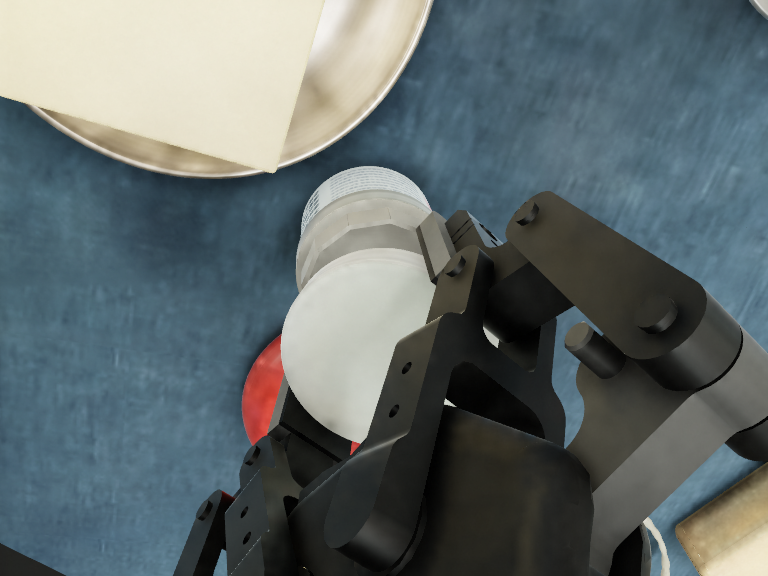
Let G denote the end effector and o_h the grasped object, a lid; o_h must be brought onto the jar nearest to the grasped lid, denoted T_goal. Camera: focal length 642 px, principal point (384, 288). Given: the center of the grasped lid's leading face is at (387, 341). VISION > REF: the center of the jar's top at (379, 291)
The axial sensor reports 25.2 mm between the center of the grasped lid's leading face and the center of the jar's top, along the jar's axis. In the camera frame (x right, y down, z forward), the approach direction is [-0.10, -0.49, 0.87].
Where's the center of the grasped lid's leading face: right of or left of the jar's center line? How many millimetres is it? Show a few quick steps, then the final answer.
Leading end at (387, 341), jar at (379, 291)
Gap along the axis ≈ 25.2 mm
Pushed straight on, it lands at (378, 294)
Its miss has a component of 1.5 px left
Scale that way ≈ 3.35 px/mm
Offset = 1.5 / 3.35 = 0.4 mm
=> Left, 0.4 mm
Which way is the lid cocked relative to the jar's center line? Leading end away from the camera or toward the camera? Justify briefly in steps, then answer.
Leading end at (387, 341)
10 mm back along its center line: (381, 359)
If it were straight, that would be at (391, 364)
The difference has a component of 5.9 px toward the camera
At about 3.24 px/mm, that's 5.9 / 3.24 = 1.8 mm
Its rear end leans asin(1.8 / 10) = 10° that way, so its leading end points away from the camera
=> Away
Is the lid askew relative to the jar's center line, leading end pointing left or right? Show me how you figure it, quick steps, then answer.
Leading end at (387, 341)
10 mm back along its center line: (381, 359)
If it were straight, that would be at (391, 364)
The difference has a component of 8.7 px left
At about 3.99 px/mm, that's 8.7 / 3.99 = 2.2 mm
Its rear end leans asin(2.2 / 10) = 13° that way, so its leading end points right
=> Right
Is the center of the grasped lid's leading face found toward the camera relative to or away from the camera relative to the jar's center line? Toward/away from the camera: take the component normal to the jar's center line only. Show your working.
Leading end at (387, 341), jar at (379, 291)
Gap along the axis ≈ 25.2 mm
Pushed straight on, it lands at (378, 294)
Its miss has a component of 3.4 px away from the camera
Scale that way ≈ 2.9 px/mm
Offset = 3.4 / 2.9 = 1.2 mm
=> Away
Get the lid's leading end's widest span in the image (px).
198 px
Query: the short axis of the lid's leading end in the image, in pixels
177 px
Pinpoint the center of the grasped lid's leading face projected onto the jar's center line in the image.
(388, 338)
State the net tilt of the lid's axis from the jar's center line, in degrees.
17 deg
